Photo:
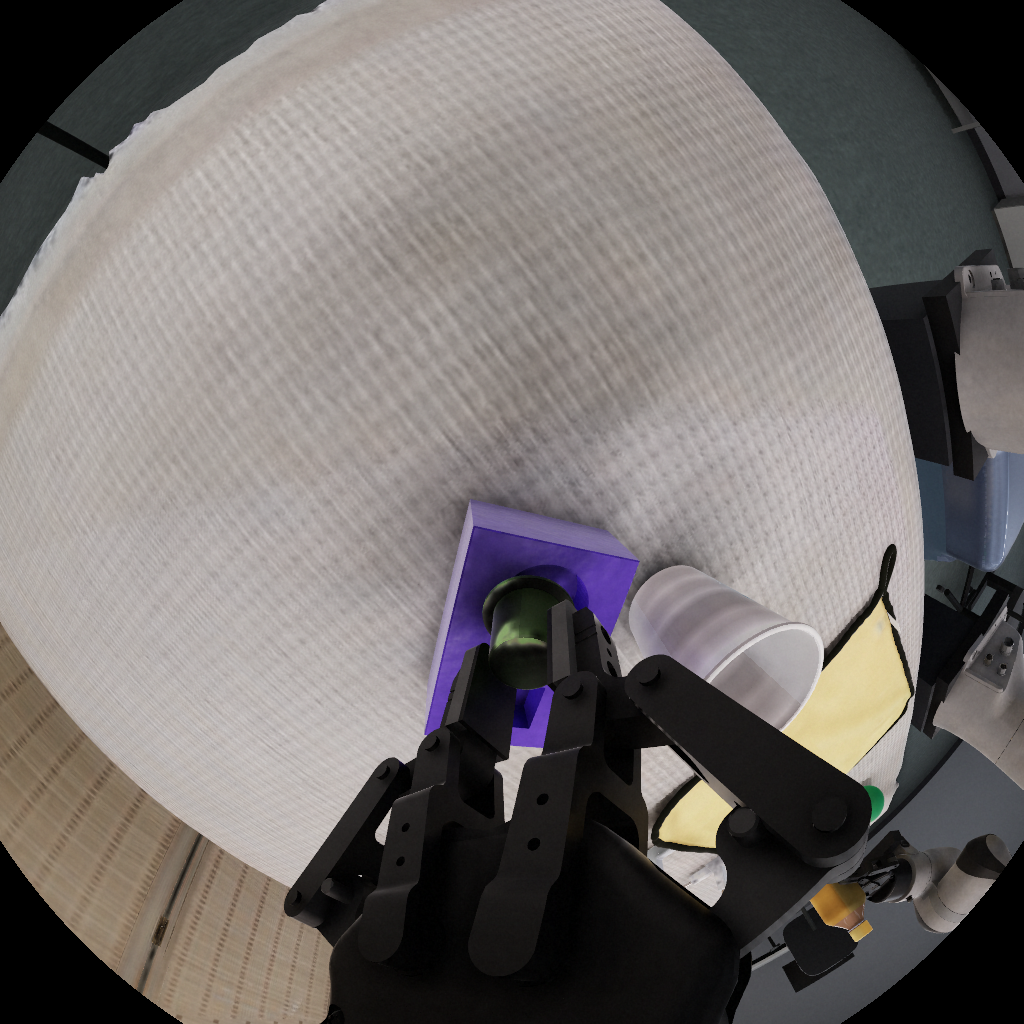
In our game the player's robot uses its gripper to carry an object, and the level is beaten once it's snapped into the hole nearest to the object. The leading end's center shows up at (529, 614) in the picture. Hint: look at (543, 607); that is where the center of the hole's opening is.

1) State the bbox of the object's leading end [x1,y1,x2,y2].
[483, 574, 575, 649]

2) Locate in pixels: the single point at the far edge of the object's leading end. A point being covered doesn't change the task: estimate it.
(542, 648)

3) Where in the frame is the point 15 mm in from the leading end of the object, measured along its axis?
(527, 639)

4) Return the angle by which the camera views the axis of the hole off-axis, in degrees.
31

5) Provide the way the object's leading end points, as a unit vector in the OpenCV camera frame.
[0.07, -0.36, 0.93]

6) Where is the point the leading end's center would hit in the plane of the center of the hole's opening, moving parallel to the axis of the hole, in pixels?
(525, 604)

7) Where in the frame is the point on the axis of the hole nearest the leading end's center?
(547, 618)

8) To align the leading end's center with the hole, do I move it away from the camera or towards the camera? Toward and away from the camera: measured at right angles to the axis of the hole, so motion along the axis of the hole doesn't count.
Away

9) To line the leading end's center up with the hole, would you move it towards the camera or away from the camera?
Away

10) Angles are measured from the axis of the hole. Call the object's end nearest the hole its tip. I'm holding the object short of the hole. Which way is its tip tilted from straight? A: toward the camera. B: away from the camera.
A

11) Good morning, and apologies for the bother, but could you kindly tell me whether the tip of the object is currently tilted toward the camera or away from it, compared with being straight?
Toward

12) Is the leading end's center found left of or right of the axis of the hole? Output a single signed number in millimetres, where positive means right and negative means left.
-6.0

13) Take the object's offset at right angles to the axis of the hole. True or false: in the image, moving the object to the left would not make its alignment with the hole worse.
False
